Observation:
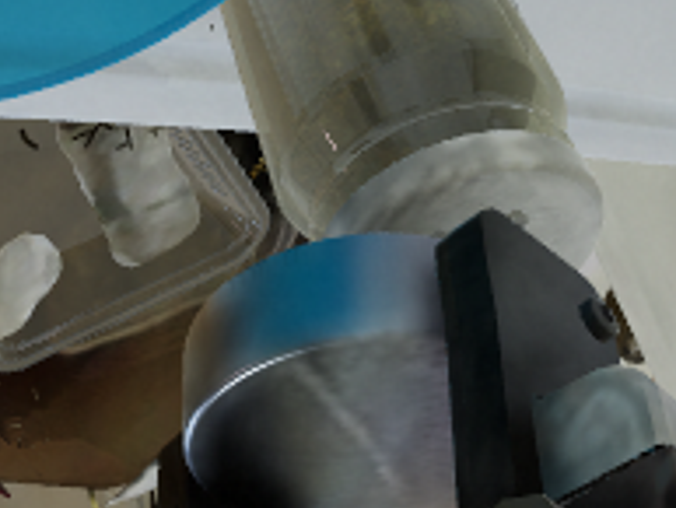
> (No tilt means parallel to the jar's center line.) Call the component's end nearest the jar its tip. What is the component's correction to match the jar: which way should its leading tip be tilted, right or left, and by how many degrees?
Left, 9 degrees
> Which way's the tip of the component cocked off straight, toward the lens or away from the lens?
Away
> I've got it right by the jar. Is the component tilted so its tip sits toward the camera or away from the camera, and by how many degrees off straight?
Tip away from the camera, 8°
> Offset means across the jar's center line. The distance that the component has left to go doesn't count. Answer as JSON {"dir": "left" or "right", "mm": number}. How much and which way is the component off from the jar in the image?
{"dir": "left", "mm": 16}
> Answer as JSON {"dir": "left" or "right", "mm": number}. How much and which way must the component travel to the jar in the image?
{"dir": "right", "mm": 16}
